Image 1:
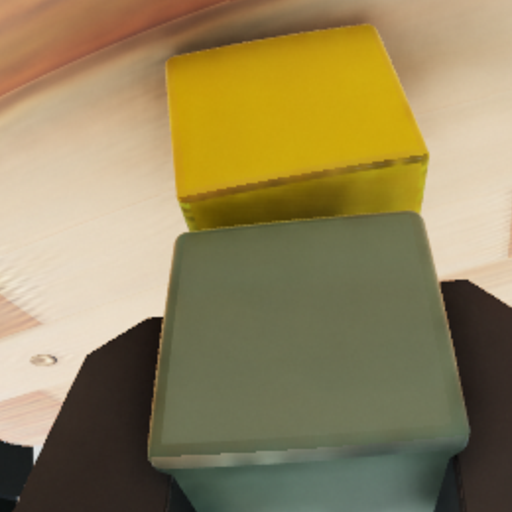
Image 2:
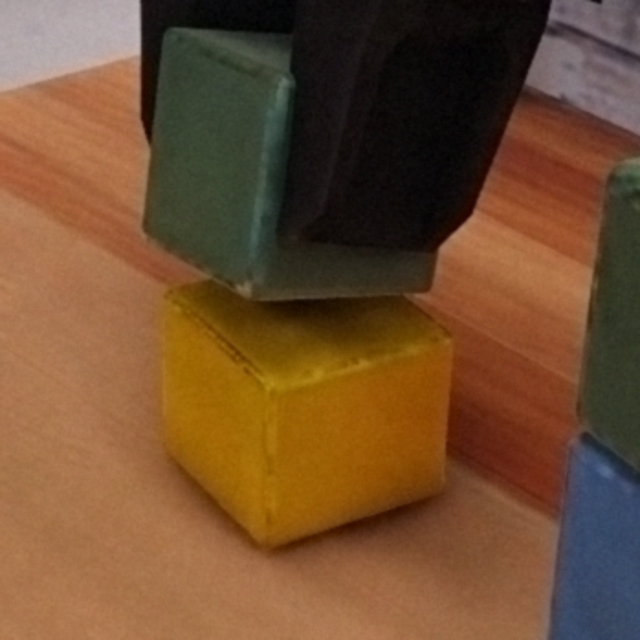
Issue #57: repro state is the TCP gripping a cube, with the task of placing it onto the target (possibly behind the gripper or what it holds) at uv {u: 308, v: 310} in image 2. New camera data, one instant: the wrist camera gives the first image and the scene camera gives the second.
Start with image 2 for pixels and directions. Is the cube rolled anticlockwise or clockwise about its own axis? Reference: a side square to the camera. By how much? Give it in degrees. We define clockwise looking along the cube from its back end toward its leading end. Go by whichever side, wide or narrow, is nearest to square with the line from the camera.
35.4° anticlockwise
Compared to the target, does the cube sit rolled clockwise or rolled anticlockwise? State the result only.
anticlockwise
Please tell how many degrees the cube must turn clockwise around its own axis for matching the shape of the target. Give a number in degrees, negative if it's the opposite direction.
2.0
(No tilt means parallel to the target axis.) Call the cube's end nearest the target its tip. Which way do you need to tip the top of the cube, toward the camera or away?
toward
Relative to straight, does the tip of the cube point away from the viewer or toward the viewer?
toward
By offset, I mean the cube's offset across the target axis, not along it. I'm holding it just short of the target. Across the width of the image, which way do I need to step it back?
To the right.
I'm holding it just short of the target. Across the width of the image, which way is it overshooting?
To the left.
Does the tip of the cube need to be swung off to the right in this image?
Yes.
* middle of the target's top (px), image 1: [312, 245]
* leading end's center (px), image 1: [309, 298]
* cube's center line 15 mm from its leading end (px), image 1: [313, 398]
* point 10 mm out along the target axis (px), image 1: [327, 312]
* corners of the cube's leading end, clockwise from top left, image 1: [172, 227], [423, 202], [415, 354], [225, 370]
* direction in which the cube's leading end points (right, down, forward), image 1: [-0.02, -0.80, 0.60]
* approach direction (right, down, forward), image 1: [-0.17, -0.89, 0.42]
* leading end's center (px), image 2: [286, 268]
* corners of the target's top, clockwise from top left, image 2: [158, 286], [342, 242], [459, 334], [268, 387]
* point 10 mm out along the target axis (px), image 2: [310, 245]
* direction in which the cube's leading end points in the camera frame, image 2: [-0.18, 0.94, 0.29]
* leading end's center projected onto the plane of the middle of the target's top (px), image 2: [285, 309]
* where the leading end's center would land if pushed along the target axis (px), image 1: [300, 258]
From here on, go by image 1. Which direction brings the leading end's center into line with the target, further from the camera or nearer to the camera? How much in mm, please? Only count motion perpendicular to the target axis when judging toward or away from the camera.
2.5 mm nearer
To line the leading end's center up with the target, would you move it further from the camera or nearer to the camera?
nearer
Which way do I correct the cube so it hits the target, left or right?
right
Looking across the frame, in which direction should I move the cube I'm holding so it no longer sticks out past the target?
To the right.
